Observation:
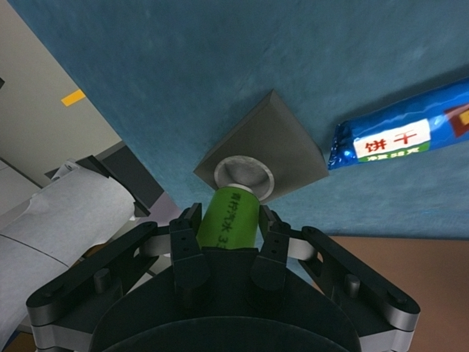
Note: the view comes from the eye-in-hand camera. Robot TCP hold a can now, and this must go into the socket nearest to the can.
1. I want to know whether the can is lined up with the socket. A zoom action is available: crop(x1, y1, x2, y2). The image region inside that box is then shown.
crop(140, 140, 300, 300)
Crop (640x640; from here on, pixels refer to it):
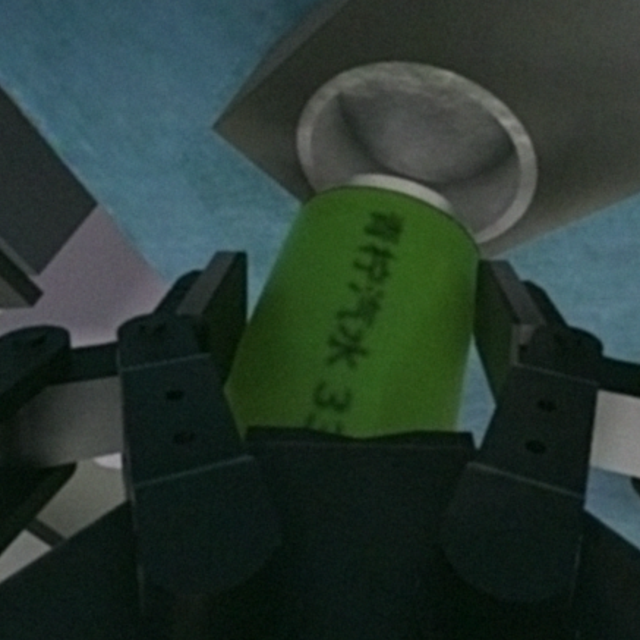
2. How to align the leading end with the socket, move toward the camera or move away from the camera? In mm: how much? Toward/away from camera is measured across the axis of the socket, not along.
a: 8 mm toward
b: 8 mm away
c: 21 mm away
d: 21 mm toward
d
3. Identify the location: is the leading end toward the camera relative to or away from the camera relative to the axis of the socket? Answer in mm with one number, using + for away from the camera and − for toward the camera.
+21
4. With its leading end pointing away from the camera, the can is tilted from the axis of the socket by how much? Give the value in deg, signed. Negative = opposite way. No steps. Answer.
-5
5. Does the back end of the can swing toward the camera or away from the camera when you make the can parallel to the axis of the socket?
toward
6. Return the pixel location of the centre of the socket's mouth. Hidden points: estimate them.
[411, 166]
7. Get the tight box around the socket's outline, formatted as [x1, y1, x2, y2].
[311, 76, 520, 240]
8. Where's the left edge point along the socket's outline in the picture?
[311, 134]
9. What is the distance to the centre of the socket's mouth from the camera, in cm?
17.2 cm
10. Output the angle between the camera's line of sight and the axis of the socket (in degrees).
43
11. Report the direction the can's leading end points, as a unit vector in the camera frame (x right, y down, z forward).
[0.24, -0.69, 0.68]
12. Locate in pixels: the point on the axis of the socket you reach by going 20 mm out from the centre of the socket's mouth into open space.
[395, 218]
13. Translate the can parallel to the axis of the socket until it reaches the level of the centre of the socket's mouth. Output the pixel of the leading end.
[395, 215]
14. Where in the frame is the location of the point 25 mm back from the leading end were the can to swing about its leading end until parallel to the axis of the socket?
[368, 301]
